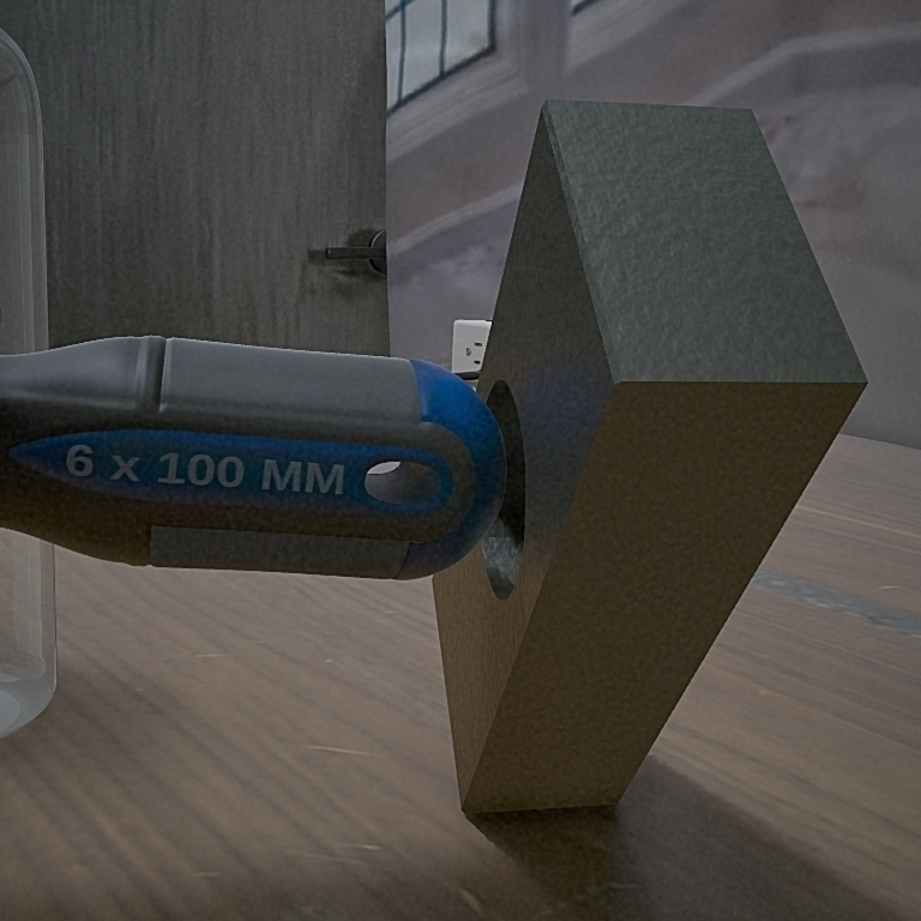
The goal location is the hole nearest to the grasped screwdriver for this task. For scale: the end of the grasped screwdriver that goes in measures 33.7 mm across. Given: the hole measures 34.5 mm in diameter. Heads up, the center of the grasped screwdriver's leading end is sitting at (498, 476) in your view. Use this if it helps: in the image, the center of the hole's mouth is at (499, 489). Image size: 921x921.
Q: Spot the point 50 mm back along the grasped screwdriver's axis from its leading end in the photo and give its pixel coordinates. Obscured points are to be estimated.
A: (172, 453)

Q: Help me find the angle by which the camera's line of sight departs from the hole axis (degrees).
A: 77 deg

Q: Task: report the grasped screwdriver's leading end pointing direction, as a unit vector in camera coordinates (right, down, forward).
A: [0.97, 0.07, 0.23]

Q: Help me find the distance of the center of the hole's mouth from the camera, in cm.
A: 19.8 cm

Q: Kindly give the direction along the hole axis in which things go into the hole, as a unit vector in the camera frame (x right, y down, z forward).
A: [0.98, -0.01, 0.19]

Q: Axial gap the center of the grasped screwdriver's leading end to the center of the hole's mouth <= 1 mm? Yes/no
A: yes

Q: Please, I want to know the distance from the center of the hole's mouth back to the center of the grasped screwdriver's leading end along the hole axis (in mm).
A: 1 mm

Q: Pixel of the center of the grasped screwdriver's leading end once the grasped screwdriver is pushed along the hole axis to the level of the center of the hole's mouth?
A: (502, 476)

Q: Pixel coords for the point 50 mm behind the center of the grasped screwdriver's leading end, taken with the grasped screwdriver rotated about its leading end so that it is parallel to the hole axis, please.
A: (172, 479)

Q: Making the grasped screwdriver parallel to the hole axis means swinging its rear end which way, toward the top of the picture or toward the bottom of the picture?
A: down

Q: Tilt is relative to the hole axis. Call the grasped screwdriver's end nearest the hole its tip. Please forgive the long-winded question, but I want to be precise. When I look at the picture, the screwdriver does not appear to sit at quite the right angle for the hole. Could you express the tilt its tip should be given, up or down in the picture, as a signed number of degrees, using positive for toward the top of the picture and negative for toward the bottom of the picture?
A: +4°

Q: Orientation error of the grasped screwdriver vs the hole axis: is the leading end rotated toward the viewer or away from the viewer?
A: away

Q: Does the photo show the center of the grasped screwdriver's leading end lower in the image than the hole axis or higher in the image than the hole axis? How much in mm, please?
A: higher, 2 mm

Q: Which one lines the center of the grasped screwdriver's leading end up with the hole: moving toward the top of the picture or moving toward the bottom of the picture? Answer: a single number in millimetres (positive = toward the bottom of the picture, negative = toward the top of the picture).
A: 2
